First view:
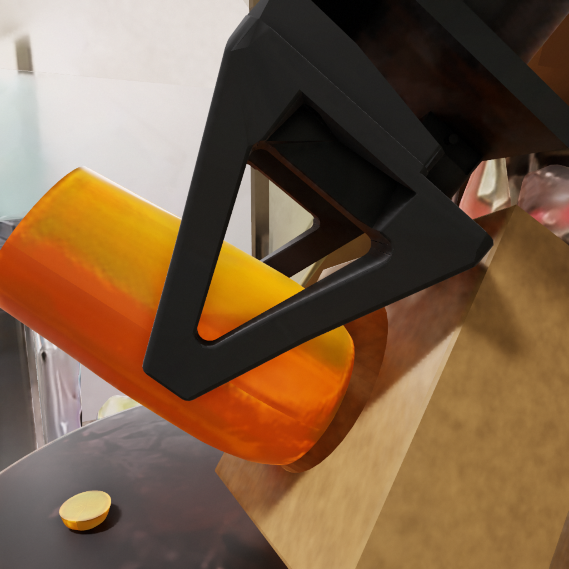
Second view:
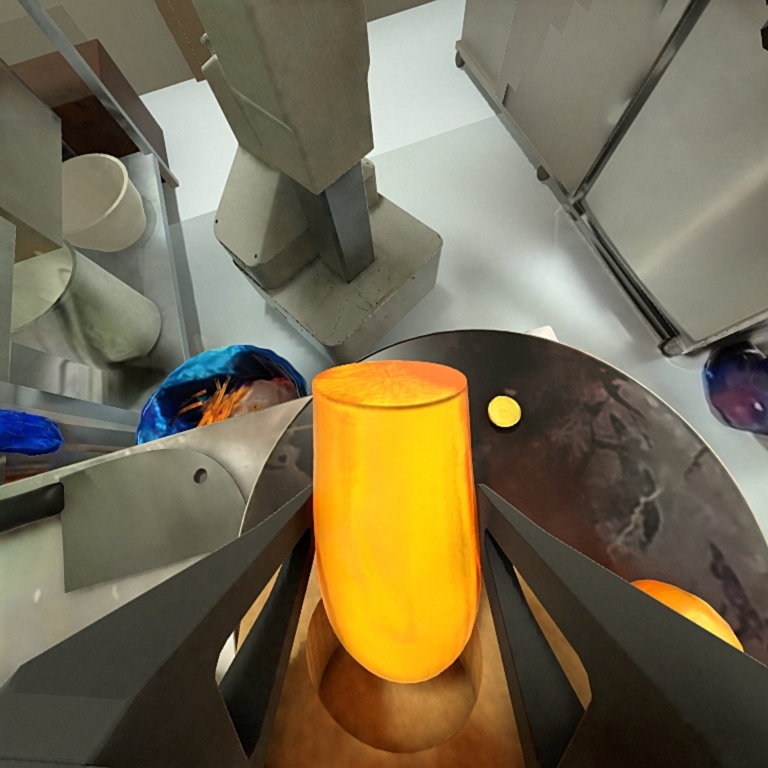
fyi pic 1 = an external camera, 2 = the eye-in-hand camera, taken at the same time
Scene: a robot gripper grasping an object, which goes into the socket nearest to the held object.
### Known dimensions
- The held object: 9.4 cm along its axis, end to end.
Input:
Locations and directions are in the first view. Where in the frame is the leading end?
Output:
(311, 393)
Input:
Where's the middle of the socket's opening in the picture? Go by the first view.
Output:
(328, 377)
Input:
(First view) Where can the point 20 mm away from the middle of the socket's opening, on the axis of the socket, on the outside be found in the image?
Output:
(275, 345)
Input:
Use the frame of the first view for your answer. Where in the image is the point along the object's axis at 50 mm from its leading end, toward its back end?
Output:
(176, 311)
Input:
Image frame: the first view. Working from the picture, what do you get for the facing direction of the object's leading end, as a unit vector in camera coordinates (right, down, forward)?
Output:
[0.81, 0.54, 0.23]
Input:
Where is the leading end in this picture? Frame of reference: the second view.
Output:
(399, 609)
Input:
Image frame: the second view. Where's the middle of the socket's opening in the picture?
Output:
(391, 633)
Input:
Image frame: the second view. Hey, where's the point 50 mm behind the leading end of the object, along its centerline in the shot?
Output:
(393, 502)
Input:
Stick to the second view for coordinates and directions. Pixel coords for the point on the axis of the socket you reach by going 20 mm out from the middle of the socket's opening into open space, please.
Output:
(389, 591)
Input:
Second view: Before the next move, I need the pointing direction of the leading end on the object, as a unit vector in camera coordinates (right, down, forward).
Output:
[0.05, 0.95, 0.30]
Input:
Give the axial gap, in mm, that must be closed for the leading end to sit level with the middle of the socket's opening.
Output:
0 mm
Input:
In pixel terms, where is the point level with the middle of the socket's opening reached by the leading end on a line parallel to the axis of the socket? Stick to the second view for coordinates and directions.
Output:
(399, 610)
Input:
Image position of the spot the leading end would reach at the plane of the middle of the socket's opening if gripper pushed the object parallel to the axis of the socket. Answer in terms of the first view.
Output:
(312, 394)
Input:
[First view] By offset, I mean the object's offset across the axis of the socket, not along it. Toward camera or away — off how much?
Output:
5 mm away from the camera.
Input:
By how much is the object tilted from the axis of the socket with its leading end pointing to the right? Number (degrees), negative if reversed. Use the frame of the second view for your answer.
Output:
0
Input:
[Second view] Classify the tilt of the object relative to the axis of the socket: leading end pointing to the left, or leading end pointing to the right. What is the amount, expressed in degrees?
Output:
0°
